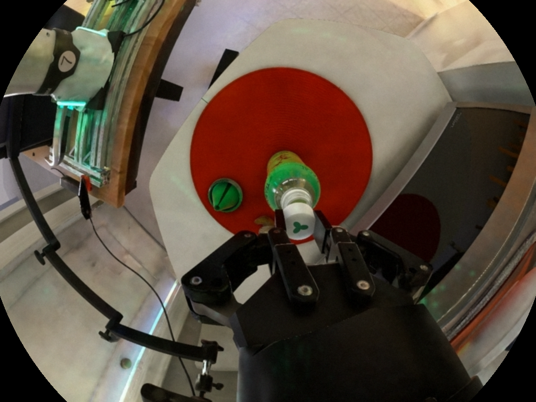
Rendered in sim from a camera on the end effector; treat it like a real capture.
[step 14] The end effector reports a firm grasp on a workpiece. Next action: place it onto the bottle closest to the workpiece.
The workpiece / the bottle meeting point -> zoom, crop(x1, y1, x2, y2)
crop(240, 150, 340, 250)
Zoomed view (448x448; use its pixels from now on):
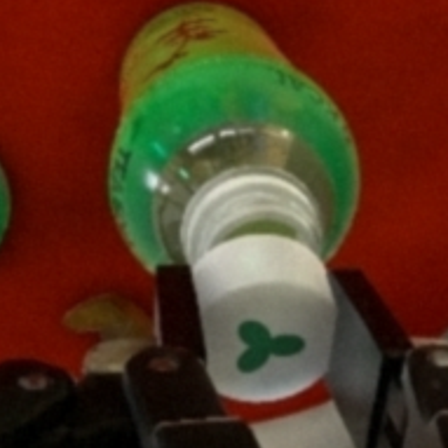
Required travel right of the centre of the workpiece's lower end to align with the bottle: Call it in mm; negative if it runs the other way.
3.2
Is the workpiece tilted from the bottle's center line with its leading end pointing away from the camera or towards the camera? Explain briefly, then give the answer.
If it were straight, the workpiece would be seen about 26° from end-on
It's seen about 37° from end-on
Its tail end leans 37 - 26 = 11° away from the camera, so its leading end points towards the camera
Answer: towards
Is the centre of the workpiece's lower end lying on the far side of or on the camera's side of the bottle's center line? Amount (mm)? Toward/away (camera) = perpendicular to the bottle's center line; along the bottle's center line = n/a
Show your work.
Leading end at x=255, y=295, bottle at x=262, y=267
Gap along the axis ≈ 7.8 mm
Pushed straight on, it lands at x=250, y=279
Its miss has a component of 8.1 px away from the camera
Scale that way ≈ 4.29 px/mm
Offset = 8.1 / 4.29 = 1.9 mm
Answer: far side, 1.9 mm
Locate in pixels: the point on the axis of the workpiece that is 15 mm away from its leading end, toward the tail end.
x=265, y=341
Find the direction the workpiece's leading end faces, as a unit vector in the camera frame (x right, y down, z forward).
[-0.01, -0.53, 0.85]
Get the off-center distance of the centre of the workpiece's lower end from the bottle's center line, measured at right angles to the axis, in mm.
3.7 mm
